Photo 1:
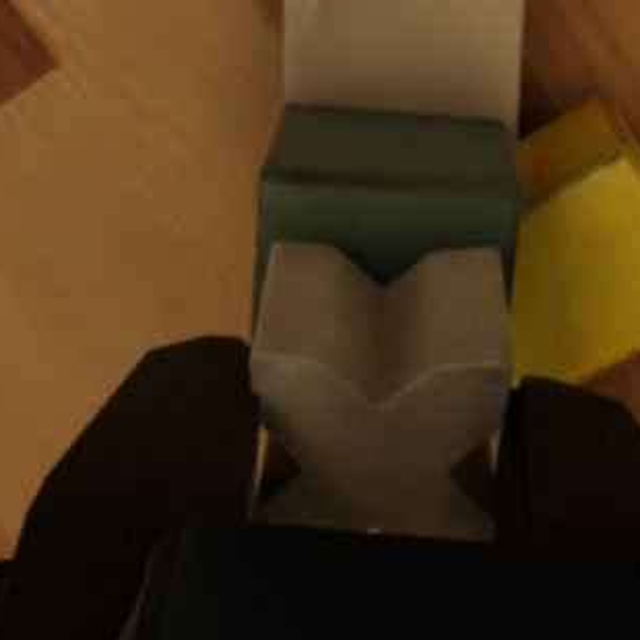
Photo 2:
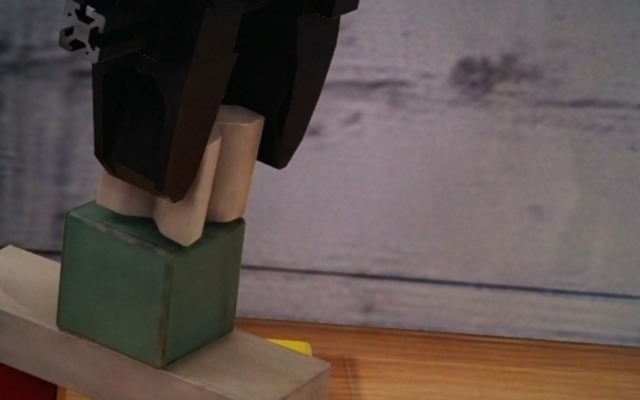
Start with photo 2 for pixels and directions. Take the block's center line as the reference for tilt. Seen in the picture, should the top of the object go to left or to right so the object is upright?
left
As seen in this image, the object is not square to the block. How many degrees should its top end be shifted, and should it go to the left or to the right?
5 degrees, to the left
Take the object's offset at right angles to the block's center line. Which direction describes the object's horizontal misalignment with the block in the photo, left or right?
Right
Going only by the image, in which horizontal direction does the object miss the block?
Rightward
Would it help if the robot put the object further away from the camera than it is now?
Yes
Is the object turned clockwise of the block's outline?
No.
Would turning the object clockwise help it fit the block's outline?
Yes.
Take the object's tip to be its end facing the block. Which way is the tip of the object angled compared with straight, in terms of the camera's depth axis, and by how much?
Away from the camera, 4°
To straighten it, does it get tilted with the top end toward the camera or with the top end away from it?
Top away
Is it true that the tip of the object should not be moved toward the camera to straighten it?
No
